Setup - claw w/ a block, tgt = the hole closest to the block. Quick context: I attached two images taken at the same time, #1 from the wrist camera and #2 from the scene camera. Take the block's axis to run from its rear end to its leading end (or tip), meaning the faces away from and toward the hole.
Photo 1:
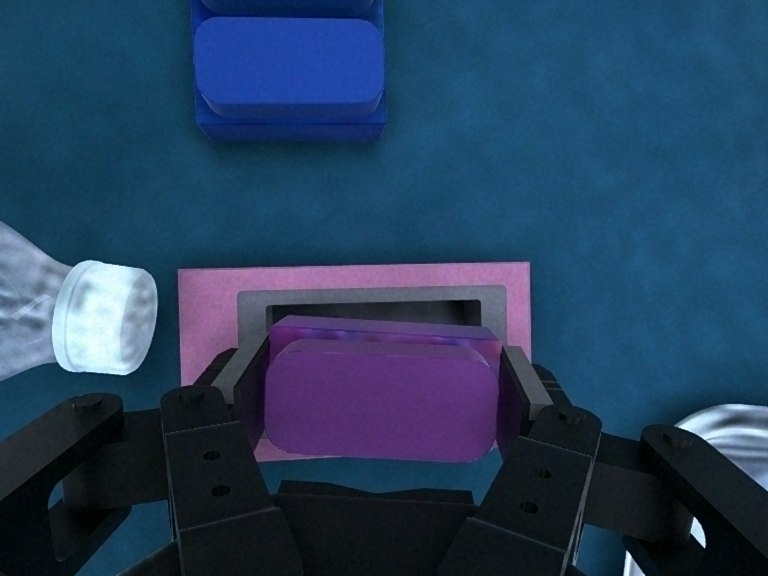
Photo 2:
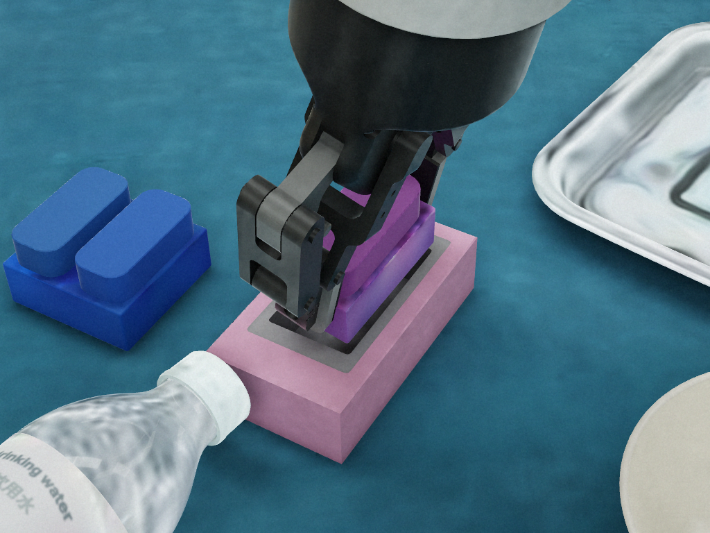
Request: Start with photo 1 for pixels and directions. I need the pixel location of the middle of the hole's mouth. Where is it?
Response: [376, 360]
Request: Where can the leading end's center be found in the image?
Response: [384, 370]
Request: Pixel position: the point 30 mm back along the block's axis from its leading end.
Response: [383, 399]
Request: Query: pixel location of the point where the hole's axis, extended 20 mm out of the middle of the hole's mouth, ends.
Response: [383, 371]
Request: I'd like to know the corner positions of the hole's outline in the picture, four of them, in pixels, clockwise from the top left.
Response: [265, 305], [481, 299], [483, 412], [268, 423]
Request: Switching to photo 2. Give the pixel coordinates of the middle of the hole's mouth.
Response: [353, 284]
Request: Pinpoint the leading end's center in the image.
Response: [360, 274]
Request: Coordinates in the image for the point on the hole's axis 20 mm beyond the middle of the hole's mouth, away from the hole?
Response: [352, 246]
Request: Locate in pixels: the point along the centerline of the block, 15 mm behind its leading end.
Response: [360, 250]
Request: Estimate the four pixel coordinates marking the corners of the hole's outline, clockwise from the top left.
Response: [356, 221], [433, 250], [348, 355], [267, 320]
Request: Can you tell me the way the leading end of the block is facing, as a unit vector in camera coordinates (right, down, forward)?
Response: [0.01, 0.63, 0.78]
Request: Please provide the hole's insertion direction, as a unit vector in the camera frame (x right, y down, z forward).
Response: [0.01, 0.73, 0.68]
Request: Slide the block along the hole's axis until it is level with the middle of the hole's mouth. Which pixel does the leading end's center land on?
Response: [360, 283]
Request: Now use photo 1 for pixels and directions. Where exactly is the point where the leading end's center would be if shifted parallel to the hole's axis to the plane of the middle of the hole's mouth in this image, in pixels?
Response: [383, 367]
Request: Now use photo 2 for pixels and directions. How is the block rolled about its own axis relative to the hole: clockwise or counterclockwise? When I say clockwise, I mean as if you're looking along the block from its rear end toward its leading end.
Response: clockwise
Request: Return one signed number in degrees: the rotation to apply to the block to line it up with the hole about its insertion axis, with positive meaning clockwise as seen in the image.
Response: -4.5
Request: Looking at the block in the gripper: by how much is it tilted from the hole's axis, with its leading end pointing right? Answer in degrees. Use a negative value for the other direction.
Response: 0.0
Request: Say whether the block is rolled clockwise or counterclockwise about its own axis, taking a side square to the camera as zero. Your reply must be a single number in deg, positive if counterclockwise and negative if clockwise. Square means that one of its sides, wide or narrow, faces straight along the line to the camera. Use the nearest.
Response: -35.3
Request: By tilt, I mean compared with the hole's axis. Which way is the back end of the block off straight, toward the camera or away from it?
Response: Toward the camera, by 8.3°.
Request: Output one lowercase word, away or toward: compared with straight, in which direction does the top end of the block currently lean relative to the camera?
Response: toward
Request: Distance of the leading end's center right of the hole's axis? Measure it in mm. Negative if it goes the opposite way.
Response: +3.0
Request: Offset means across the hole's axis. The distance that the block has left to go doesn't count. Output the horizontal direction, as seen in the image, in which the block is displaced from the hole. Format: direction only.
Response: right
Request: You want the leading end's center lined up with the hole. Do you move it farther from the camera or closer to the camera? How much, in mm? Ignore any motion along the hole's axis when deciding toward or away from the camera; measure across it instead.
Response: closer, 0.4 mm
